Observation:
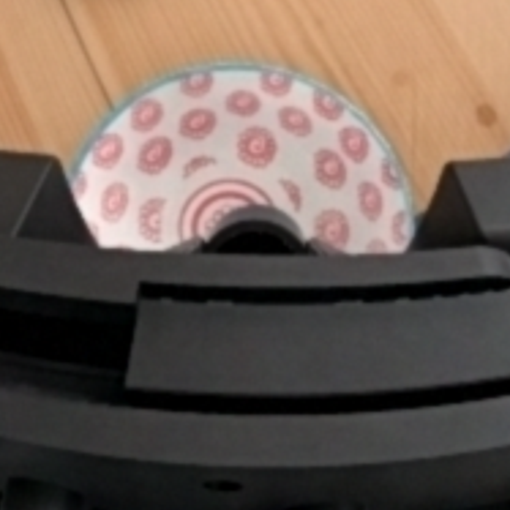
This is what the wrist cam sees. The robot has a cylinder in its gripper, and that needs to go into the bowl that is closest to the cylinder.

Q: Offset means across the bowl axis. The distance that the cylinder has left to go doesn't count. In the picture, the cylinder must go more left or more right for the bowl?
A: More left
